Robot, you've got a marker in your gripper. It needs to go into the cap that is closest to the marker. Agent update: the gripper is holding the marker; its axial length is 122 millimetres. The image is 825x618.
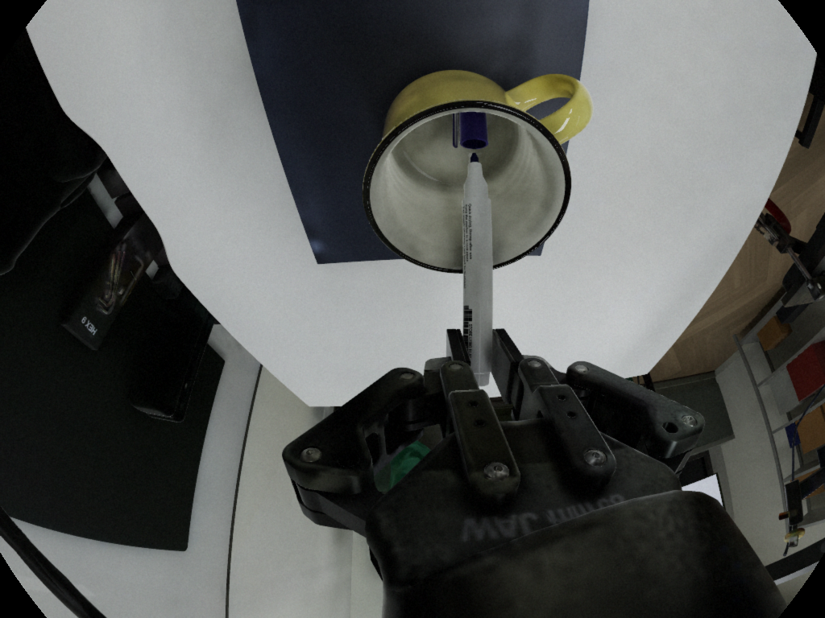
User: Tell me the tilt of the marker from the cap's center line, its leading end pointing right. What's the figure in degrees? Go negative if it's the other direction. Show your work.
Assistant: Leading end at (474, 152)
50 mm back along its center line: (477, 240)
If it were straight, that would be at (475, 242)
The difference has a component of 1.8 px right
At about 1.95 px/mm, that's 1.8 / 1.95 = 0.9 mm
Its back end leans asin(0.9 / 50) = 1° that way, so its leading end points left
Answer: -1
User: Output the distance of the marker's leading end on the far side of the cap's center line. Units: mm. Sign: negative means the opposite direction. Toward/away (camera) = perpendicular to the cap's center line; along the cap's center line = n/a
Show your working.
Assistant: Leading end at (474, 152), cap at (474, 144)
Gap along the axis ≈ 6.1 mm
Pushed straight in, it lands at (473, 142)
Its miss has a component of 1.3 px closer to the camera
Scale that way ≈ 0.7 px/mm
Offset = 1.3 / 0.7 = 1.9 mm
Answer: -1.9
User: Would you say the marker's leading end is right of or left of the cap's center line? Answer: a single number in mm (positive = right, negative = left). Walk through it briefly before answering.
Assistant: Leading end at (474, 152), cap at (474, 144)
Gap along the axis ≈ 6.1 mm
Pushed straight in, it lands at (473, 142)
Its miss has a component of 0.5 px left
Scale that way ≈ 1.82 px/mm
Offset = 0.5 / 1.82 = 0.3 mm
Answer: -0.3
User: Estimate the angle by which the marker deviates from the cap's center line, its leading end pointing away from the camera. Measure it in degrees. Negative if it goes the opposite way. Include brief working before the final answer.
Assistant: If it were straight, the marker would be seen about 68° from end-on
It's seen about 62° from end-on
Its back end leans 68 - 62 = 6° closer to the camera, so its leading end points farther from the camera
Answer: 6
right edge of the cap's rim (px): (486, 144)
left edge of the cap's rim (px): (462, 144)
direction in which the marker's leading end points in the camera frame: [0.01, -1.00, 0.02]
